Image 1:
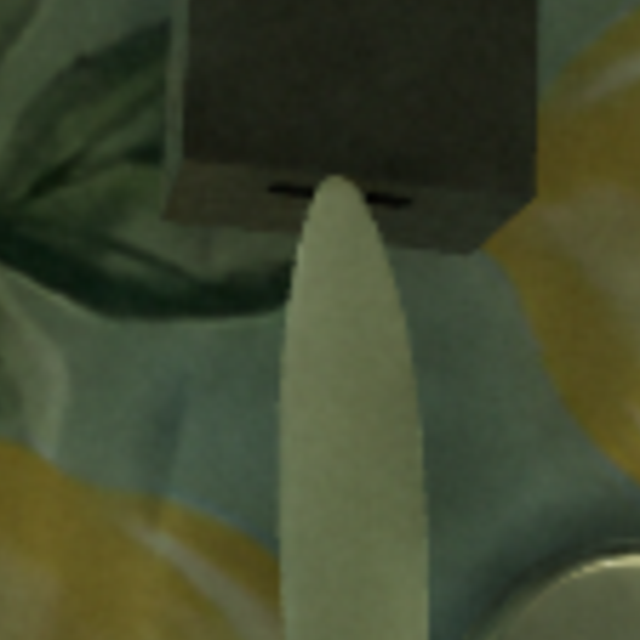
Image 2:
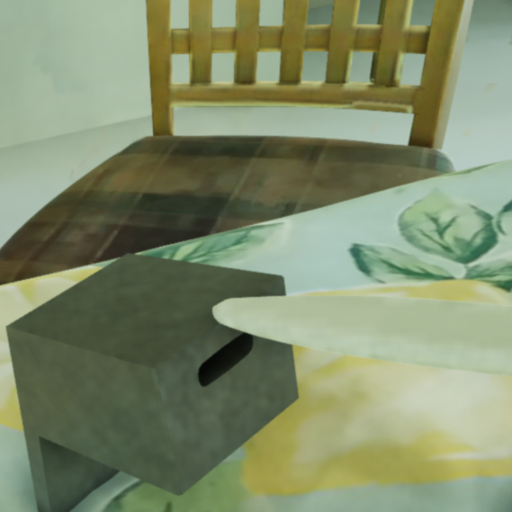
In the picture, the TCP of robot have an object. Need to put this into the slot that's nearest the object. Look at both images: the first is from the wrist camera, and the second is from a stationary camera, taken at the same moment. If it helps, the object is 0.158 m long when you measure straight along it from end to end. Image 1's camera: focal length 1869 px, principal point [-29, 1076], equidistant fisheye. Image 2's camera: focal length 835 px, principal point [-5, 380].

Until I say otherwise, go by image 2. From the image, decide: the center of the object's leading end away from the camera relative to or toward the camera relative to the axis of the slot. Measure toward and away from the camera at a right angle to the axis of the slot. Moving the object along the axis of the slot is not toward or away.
toward
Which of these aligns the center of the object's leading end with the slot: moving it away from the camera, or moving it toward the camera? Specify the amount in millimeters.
7.2 mm away
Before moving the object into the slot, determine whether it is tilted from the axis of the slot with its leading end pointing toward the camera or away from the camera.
toward
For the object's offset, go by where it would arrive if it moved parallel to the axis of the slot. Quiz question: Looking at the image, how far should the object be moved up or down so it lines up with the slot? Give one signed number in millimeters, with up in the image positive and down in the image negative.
-6.7 mm
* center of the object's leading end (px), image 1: [335, 176]
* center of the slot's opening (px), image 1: [340, 195]
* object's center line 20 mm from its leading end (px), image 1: [348, 401]
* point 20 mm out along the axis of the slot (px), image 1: [328, 407]
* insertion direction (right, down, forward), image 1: [0.06, -0.97, -0.21]
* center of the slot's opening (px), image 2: [226, 358]
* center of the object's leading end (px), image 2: [214, 309]
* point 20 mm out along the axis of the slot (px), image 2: [346, 388]
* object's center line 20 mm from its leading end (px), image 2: [346, 324]
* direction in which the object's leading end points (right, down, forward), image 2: [-0.66, -0.16, 0.73]
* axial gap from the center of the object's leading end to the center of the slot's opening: 1.1 mm
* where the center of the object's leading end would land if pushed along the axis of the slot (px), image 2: [208, 308]
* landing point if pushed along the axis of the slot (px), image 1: [336, 165]
